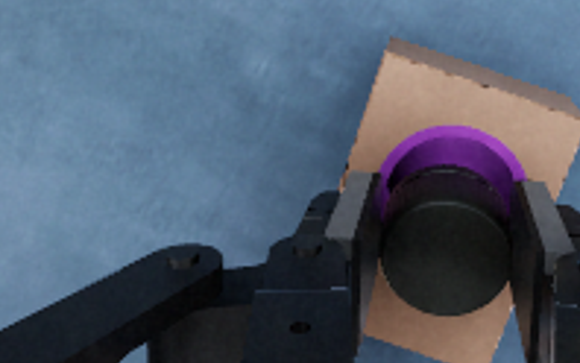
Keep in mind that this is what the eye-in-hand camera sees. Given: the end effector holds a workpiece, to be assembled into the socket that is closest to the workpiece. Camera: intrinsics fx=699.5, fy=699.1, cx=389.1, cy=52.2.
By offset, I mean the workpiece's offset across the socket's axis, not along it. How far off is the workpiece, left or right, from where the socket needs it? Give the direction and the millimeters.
1.7 mm left
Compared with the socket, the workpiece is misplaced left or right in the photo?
Left
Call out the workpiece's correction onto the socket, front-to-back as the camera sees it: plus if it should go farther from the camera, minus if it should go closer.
-4.3 mm
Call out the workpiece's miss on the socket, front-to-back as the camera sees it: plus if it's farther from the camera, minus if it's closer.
+4.3 mm
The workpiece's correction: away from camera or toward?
Toward the camera.
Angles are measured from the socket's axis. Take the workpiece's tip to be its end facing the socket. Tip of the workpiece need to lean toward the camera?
No
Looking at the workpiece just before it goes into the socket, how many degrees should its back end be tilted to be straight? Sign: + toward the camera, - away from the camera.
+5°
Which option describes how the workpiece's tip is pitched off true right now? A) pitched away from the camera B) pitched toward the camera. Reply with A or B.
B
